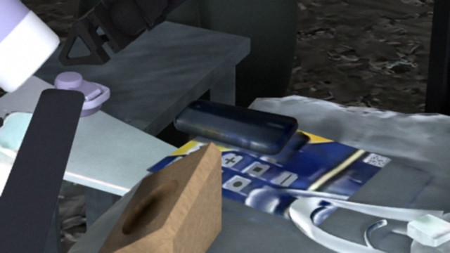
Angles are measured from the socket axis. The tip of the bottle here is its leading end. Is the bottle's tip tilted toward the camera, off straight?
Yes.

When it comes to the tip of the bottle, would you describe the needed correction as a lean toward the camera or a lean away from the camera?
Away

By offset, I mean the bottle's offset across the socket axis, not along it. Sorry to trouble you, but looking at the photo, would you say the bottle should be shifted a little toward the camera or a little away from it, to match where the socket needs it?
toward

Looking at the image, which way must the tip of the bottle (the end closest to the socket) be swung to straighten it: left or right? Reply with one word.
left

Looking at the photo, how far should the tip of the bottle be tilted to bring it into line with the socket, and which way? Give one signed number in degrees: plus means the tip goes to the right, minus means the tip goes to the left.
-3°

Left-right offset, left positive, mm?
-13.5 mm

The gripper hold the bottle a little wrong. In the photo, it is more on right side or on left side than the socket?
Right side
